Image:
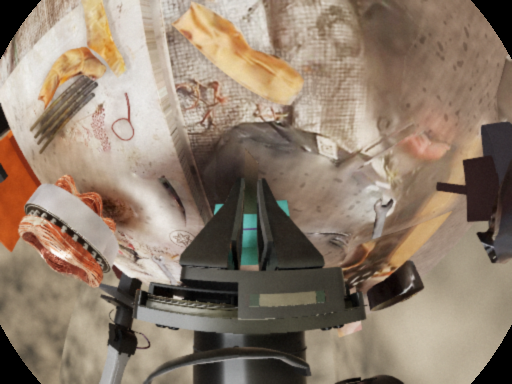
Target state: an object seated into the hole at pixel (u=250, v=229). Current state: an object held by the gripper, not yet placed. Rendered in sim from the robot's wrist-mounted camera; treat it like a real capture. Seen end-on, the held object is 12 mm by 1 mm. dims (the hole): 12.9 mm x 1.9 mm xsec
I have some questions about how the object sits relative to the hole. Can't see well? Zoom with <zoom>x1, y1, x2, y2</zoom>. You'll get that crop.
<zoom>210, 160, 310, 260</zoom>
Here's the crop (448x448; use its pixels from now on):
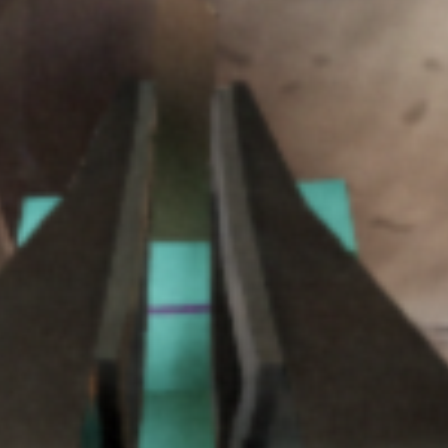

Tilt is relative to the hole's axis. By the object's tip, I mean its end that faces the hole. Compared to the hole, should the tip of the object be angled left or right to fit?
Right.

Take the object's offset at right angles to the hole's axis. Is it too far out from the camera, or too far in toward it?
Too far out from the camera, 8.8 mm.

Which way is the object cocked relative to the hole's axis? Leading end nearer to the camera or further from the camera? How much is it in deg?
further, 1.3°

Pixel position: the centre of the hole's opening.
(180, 309)

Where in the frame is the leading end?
(178, 241)

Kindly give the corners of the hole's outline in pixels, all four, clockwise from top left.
(148, 307), (213, 304), (213, 311), (148, 314)

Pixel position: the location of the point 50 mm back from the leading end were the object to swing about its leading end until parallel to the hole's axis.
(146, 31)
